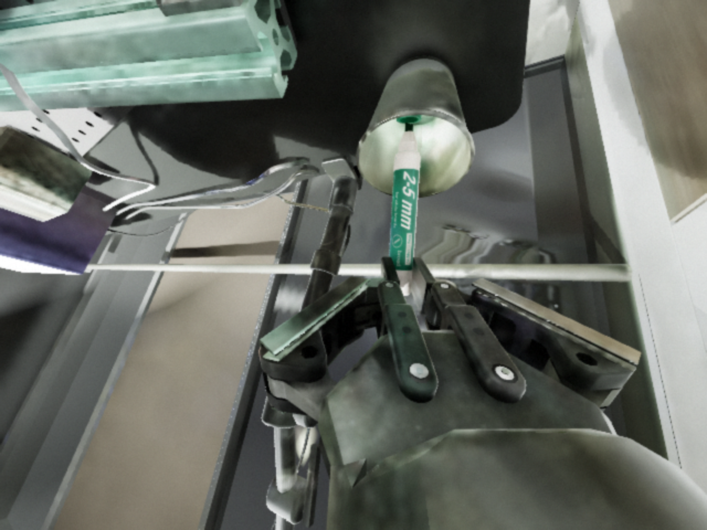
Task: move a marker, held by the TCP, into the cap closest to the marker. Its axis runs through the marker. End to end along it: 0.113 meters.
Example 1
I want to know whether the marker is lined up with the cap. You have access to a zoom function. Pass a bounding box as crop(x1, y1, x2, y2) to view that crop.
crop(360, 70, 480, 190)
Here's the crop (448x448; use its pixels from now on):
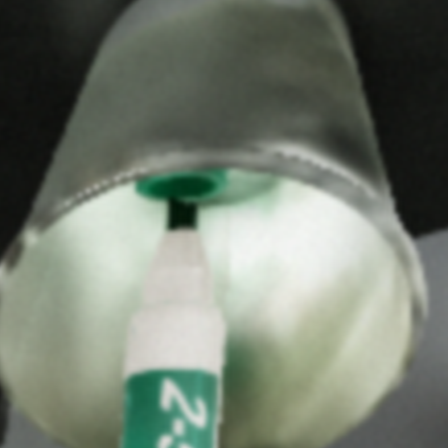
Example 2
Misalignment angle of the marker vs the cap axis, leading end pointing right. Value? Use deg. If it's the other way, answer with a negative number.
-0.1
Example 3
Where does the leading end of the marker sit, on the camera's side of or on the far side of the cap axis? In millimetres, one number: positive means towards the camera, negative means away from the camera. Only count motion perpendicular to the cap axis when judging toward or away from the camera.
4
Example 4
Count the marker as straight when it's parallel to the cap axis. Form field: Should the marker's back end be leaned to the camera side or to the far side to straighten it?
The back end should be leaned 7.3° to the far side.
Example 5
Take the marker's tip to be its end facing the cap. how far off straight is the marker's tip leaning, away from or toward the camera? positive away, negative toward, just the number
+7.3°
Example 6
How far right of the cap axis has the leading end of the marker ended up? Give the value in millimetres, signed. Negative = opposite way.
0
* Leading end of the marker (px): [180, 197]
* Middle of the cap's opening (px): [181, 188]
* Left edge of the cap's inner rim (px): [145, 189]
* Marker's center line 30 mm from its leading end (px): [169, 376]
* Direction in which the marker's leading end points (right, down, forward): [0.04, -0.99, -0.12]
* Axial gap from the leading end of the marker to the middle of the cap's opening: 3 mm
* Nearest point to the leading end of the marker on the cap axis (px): [180, 205]
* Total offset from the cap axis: 4 mm
